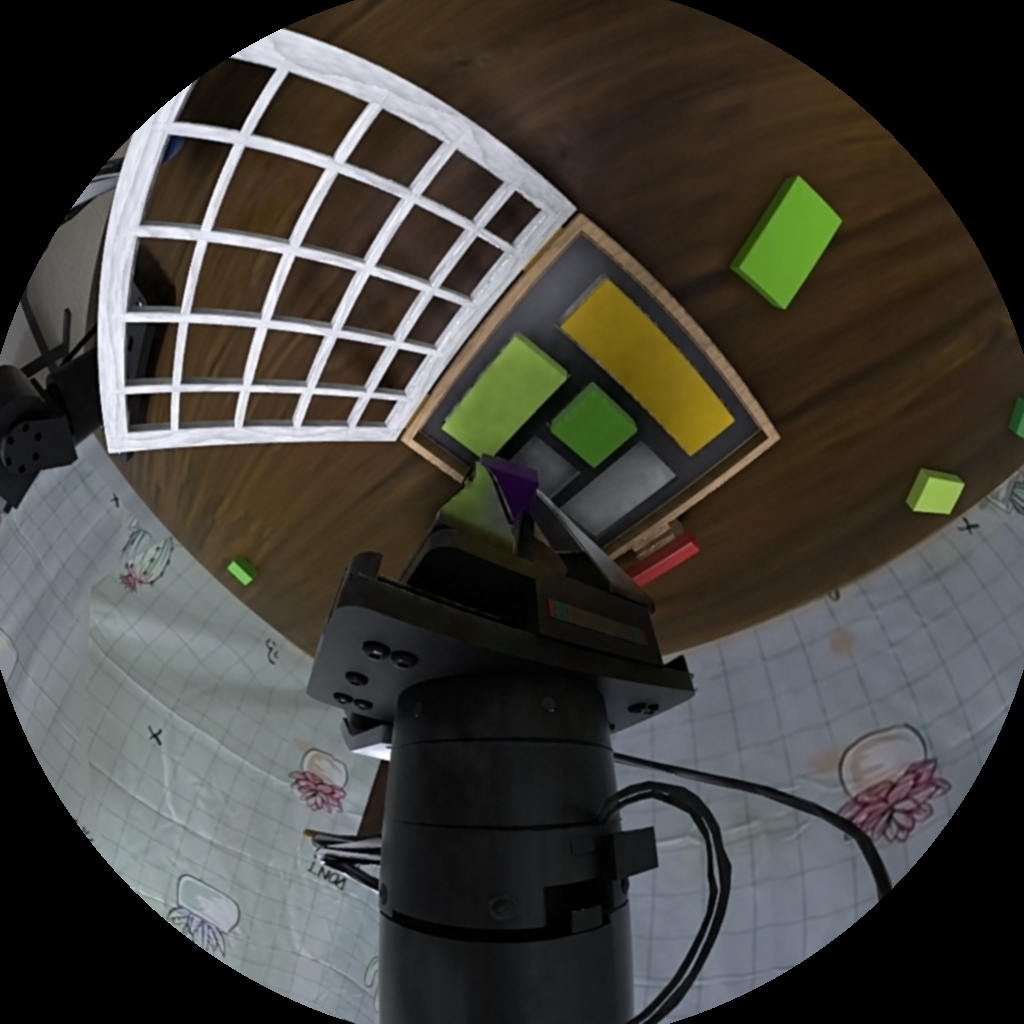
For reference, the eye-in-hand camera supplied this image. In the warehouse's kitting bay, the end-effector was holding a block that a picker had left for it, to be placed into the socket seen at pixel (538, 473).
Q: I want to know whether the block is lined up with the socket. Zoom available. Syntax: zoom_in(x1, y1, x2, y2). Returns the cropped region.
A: zoom_in(400, 340, 630, 570)
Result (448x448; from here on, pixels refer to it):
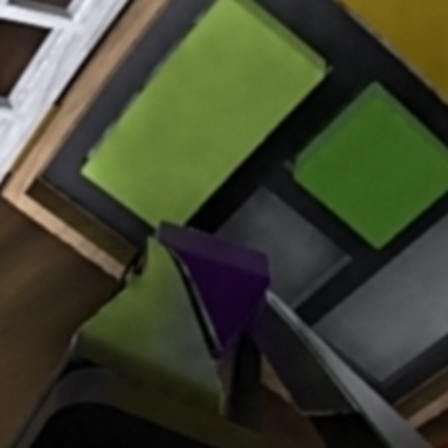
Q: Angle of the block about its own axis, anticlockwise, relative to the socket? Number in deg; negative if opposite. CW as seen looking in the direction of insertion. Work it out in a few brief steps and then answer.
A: Across its leading end, its midline runs from (142, 263) to (246, 295)
Matched to the socket, that would run from (149, 251) to (238, 306)
So it's rolled about 16° anticlockwise
Answer: 16
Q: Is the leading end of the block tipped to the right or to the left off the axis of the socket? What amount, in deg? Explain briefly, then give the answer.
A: Leading end at (195, 279)
10 mm back along its center line: (195, 304)
If it were straight, that would be at (187, 303)
The difference has a component of 7.9 px to the right
At about 4.32 px/mm, that's 7.9 / 4.32 = 1.8 mm
Its tail end leans asin(1.8 / 10) = 10° that way, so its leading end points to the left
Answer: Left, 10 degrees
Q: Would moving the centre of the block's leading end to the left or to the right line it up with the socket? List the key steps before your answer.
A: Leading end at (195, 279), socket at (269, 259)
Gap along the axis ≈ 11.7 mm
Pushed straight in, it lands at (203, 254)
Its miss has a component of 64.9 px to the left
Scale that way ≈ 3.94 px/mm
Offset = 64.9 / 3.94 = 16.5 mm
Answer: Right
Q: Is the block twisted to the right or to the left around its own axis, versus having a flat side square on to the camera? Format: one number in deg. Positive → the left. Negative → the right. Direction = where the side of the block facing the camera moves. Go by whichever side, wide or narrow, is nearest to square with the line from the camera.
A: -21
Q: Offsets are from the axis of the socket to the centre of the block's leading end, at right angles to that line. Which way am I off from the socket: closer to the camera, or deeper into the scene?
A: Deeper into the scene.
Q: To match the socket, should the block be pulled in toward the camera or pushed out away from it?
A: Pulled in
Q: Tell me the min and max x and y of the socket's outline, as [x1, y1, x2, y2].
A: [188, 184, 353, 325]
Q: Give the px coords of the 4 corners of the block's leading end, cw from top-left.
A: (160, 217), (269, 252), (226, 335), (125, 306)
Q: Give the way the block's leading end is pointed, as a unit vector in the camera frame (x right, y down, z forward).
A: [-0.02, -0.64, 0.77]
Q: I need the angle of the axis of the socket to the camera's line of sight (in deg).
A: 33 degrees
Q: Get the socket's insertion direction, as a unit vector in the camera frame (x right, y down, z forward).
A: [0.16, -0.62, 0.77]
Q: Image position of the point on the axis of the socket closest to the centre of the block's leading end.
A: (264, 285)
